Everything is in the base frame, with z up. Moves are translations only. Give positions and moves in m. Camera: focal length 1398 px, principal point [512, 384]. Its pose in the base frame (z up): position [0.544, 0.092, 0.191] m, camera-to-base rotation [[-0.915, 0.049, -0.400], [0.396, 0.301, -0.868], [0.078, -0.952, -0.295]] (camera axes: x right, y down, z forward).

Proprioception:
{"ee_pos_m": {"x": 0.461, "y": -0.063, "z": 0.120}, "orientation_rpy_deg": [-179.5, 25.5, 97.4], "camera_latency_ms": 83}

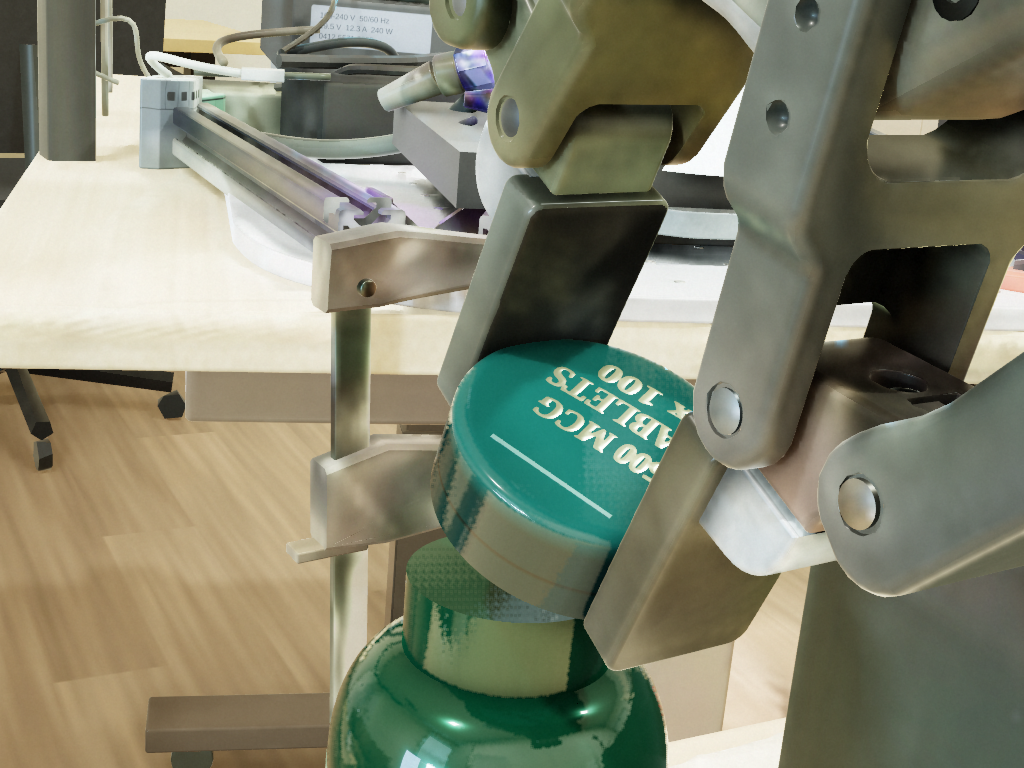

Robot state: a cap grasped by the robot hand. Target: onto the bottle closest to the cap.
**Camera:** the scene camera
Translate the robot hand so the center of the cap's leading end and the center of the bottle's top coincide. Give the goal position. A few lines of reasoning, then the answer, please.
Now at {"x": 0.461, "y": -0.063, "z": 0.120}
Move by {"x": 0.003, "y": -0.011, "z": -0.014}
x: 0.461 + 0.003 = 0.464
y: -0.063 - 0.011 = -0.074
z: 0.120 - 0.014 = 0.106
Answer: {"x": 0.464, "y": -0.074, "z": 0.106}
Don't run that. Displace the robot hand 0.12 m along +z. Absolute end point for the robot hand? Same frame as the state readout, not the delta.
{"x": 0.461, "y": -0.063, "z": 0.240}
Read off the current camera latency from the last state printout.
83 ms
